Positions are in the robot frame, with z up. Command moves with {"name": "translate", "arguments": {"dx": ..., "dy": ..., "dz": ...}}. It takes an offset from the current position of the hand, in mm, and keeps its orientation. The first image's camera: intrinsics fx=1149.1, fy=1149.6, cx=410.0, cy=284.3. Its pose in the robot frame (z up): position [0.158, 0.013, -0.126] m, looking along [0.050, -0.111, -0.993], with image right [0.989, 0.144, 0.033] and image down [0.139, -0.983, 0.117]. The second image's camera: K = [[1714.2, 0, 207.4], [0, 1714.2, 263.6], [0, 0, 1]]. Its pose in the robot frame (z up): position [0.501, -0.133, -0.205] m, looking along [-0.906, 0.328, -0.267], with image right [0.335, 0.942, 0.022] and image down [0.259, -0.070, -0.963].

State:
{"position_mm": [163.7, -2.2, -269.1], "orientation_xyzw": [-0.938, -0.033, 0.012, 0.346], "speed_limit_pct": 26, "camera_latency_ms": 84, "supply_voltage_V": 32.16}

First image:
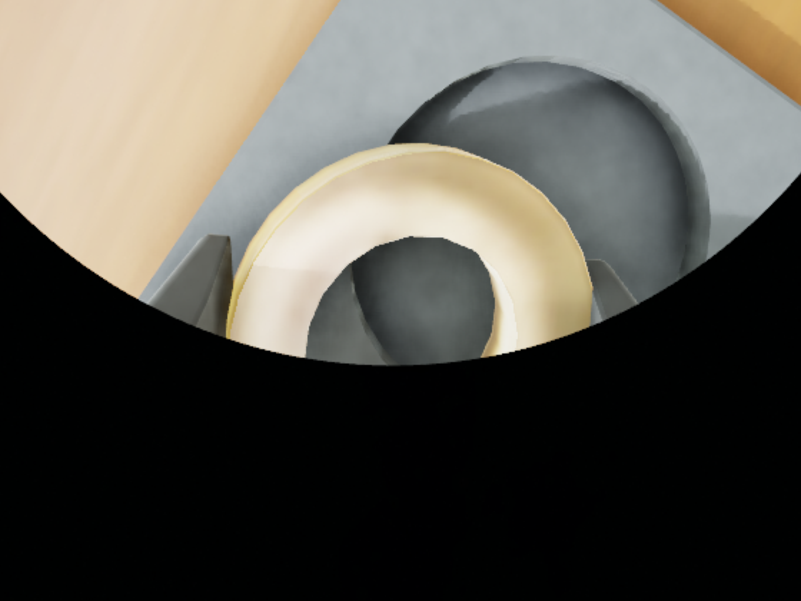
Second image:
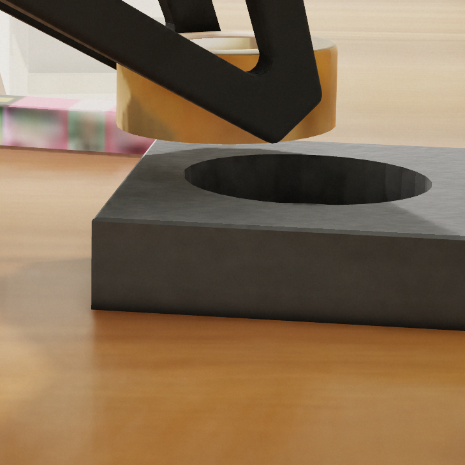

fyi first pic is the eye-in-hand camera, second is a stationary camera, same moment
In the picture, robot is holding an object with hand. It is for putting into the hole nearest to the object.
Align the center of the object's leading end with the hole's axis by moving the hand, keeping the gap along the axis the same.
{"name": "translate", "arguments": {"dx": 17.0, "dy": 11.9, "dz": 0.0}}
